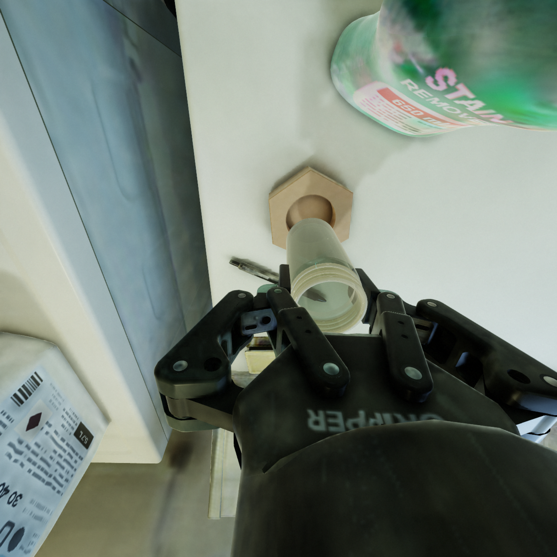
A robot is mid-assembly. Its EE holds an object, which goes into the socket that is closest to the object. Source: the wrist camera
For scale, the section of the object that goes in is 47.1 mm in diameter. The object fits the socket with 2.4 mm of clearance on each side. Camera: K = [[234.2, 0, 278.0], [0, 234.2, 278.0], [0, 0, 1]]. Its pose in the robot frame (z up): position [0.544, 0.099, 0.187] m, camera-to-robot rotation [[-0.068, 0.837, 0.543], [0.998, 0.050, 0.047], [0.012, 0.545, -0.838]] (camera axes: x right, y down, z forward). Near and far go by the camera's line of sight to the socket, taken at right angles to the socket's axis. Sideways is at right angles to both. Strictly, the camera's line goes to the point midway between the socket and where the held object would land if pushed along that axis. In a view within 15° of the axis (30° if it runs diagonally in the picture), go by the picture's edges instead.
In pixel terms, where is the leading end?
[310, 241]
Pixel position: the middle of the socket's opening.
[310, 220]
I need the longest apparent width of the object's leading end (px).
49 px
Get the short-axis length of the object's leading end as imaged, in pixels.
44 px
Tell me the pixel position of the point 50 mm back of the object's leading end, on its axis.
[316, 264]
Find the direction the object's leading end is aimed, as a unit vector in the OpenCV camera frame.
[0.02, -0.50, 0.86]
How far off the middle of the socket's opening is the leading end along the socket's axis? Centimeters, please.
Unclear at this size: probably 1.80 to 4.50 cm. A closer look would help.
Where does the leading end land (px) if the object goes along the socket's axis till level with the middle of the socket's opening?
[307, 229]
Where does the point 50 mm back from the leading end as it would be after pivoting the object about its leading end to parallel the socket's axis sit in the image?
[318, 267]
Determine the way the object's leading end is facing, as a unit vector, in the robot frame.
[0.05, 0.03, -1.00]
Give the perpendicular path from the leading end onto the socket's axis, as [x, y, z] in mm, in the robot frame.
[-11.0, 2.3, 0.0]
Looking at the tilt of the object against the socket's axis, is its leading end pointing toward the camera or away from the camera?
Away
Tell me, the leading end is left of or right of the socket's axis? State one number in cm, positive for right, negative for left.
-0.69
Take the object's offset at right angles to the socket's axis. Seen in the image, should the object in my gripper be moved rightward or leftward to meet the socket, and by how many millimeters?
Rightward, 6.9 mm
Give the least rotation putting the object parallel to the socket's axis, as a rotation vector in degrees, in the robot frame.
[-2, 3, 0]
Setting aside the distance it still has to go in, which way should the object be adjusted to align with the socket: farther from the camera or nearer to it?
Nearer
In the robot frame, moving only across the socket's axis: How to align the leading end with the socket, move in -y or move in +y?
+y
